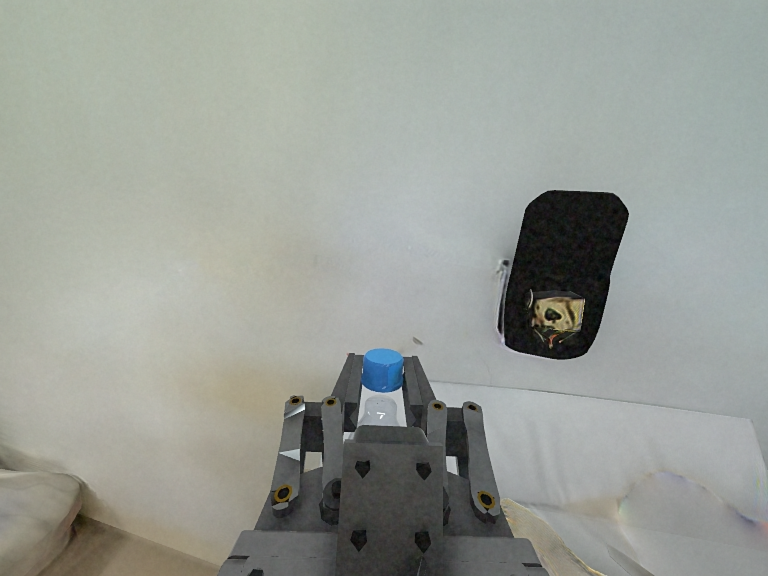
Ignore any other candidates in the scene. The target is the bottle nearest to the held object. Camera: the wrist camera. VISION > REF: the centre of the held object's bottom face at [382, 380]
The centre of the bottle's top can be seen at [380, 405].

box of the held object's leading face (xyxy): [361, 370, 402, 392]
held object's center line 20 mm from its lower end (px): [383, 356]
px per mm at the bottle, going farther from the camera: 0.9
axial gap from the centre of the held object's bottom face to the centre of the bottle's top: 21 mm
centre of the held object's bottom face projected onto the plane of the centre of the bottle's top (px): [380, 403]
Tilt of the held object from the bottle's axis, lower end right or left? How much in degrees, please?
right, 1 degree
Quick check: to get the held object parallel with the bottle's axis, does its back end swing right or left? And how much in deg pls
right, 1 degree
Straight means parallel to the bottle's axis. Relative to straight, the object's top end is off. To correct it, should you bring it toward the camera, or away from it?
toward
